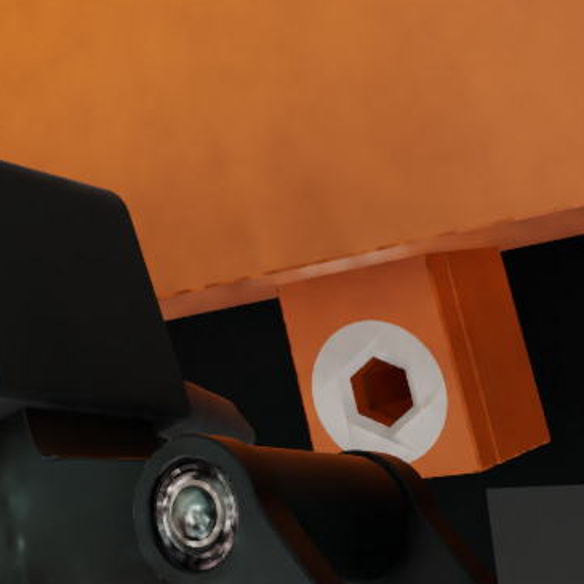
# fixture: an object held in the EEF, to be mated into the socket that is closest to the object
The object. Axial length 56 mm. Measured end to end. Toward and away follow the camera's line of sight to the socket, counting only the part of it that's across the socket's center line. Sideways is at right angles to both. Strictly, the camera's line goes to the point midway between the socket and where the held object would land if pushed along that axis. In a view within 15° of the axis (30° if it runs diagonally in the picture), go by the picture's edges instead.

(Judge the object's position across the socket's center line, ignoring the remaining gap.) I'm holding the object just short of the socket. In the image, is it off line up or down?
down

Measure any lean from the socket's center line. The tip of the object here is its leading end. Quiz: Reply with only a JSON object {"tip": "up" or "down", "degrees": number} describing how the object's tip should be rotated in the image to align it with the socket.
{"tip": "up", "degrees": 25}

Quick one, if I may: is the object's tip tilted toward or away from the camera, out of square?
Toward

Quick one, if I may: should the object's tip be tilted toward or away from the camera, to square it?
Away

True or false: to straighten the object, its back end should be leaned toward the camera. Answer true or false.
true

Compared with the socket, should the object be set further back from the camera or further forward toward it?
Further back

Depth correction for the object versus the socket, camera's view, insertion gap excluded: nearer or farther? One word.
farther

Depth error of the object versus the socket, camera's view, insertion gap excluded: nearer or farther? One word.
nearer
